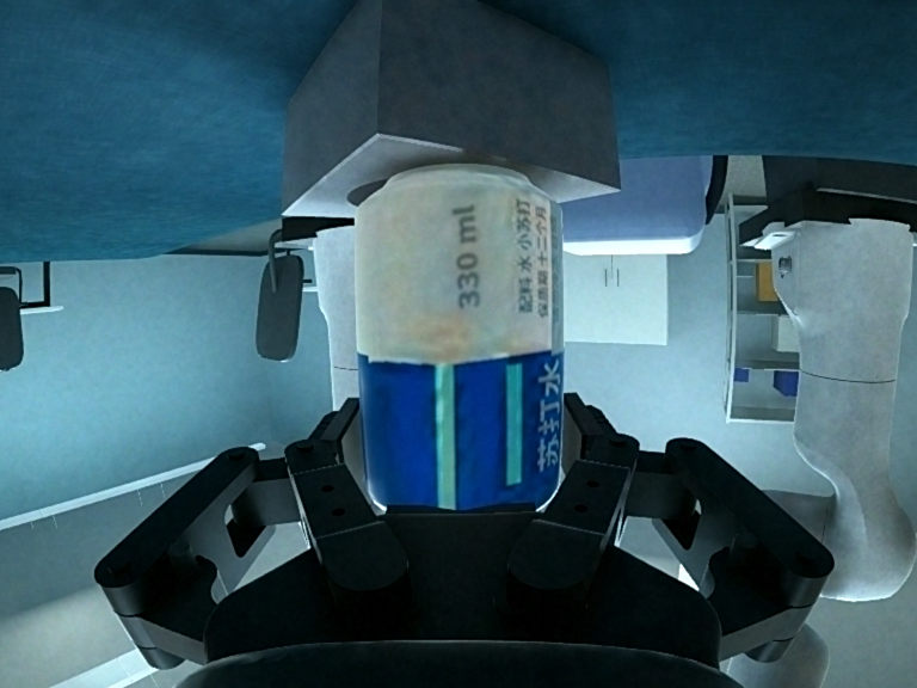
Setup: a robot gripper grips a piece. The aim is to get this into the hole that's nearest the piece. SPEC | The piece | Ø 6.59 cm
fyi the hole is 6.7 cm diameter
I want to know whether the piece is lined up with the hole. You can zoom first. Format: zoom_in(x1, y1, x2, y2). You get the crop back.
zoom_in(280, 90, 820, 630)
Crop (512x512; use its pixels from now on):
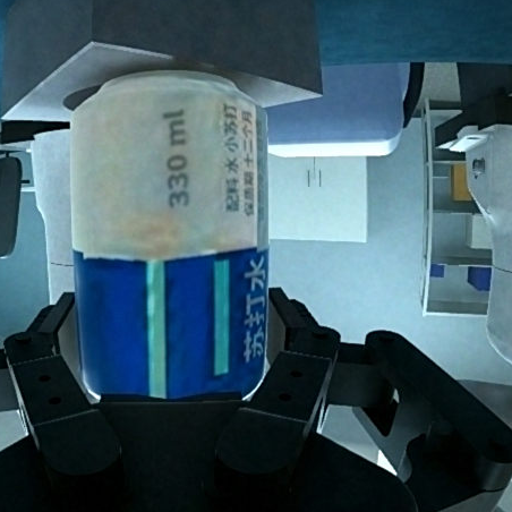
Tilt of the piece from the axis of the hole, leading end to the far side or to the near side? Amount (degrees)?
0°
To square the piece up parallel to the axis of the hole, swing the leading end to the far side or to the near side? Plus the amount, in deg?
0°
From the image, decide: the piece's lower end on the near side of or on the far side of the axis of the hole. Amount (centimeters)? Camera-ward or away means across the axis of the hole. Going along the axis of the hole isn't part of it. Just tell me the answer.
Near side, 2.29 cm
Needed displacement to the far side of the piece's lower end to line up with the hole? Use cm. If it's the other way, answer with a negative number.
2.29
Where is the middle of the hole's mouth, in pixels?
(148, 102)
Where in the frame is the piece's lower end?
(168, 90)
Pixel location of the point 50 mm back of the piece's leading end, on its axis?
(170, 236)
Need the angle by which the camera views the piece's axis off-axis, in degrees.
75°
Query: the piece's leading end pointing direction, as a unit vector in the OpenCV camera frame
[-0.02, -0.99, -0.10]
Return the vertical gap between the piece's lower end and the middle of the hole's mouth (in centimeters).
0.08 cm
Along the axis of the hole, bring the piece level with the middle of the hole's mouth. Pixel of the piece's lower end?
(168, 87)
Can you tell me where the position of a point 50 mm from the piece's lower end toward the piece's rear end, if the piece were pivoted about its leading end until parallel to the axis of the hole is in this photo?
(171, 236)
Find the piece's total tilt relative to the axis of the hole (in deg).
1°
